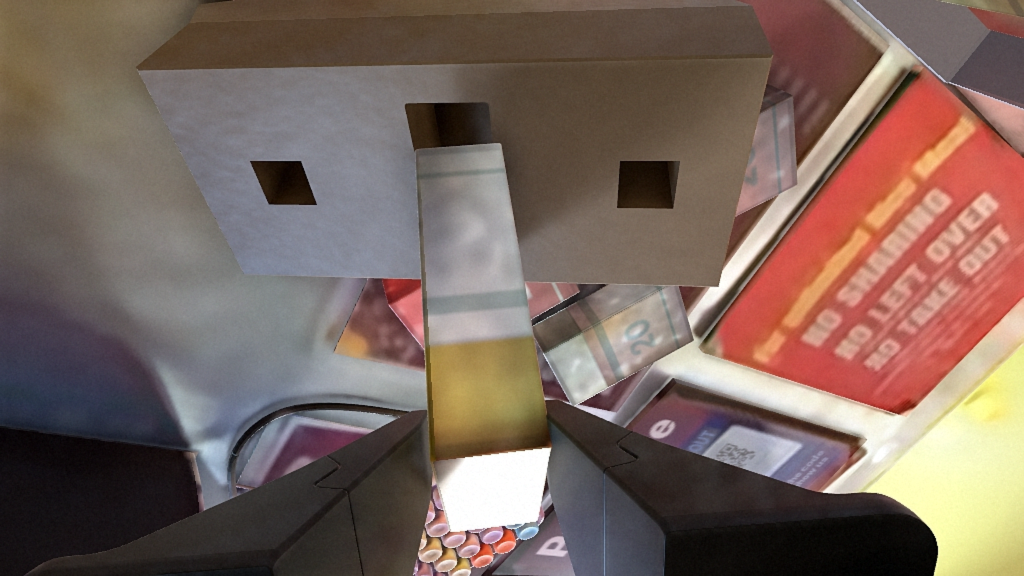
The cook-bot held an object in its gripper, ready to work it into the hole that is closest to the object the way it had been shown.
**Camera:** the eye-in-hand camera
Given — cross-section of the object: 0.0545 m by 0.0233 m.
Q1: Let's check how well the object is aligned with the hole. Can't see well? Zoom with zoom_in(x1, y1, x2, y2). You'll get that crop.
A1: zoom_in(110, 10, 670, 570)
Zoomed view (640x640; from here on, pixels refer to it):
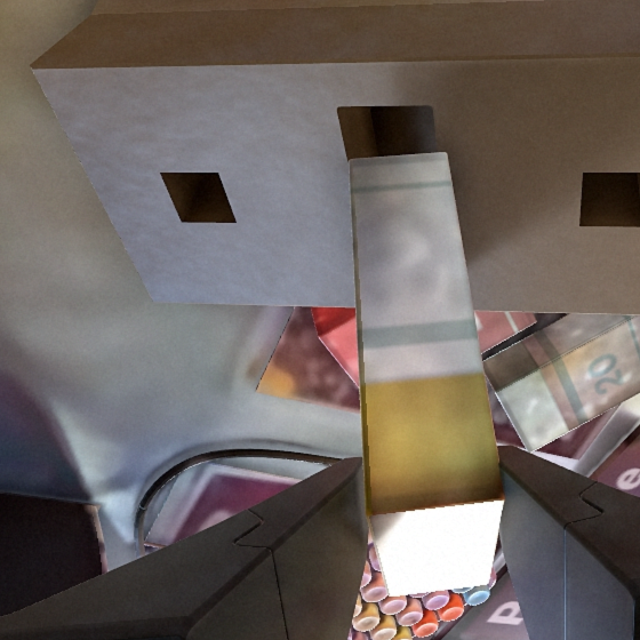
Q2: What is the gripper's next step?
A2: Tilt the object's rear end 16° left and 6° toward the camera, pivoting on its leading end. Twist it 5° counterclockwise, as seen from its rear end. Shift the object 3.7 mm left and 1.8 mm toward the camera. Then guide it straight in.
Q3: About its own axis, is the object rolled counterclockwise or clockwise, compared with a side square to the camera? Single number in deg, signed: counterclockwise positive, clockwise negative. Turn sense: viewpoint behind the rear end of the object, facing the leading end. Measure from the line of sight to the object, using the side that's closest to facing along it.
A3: -1
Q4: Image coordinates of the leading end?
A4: (403, 233)
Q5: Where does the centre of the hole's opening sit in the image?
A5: (398, 199)
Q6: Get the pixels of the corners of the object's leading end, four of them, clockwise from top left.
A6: (347, 158), (447, 150), (447, 291), (368, 298)
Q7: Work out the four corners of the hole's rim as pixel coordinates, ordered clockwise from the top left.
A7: (335, 106), (432, 105), (450, 276), (371, 274)
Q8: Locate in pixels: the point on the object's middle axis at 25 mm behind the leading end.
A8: (411, 309)
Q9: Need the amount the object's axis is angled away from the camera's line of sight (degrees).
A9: 48
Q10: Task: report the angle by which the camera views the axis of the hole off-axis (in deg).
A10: 37
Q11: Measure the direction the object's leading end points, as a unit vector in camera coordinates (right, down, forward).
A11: [-0.12, -0.81, 0.57]
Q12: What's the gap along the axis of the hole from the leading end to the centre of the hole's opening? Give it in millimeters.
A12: 11.2 mm
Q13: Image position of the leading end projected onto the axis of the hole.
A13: (391, 224)
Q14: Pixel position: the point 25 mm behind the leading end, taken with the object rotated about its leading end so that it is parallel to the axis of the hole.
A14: (386, 297)
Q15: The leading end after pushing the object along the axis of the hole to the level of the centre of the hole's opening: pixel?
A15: (410, 208)
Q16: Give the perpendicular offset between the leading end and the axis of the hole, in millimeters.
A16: 4.1
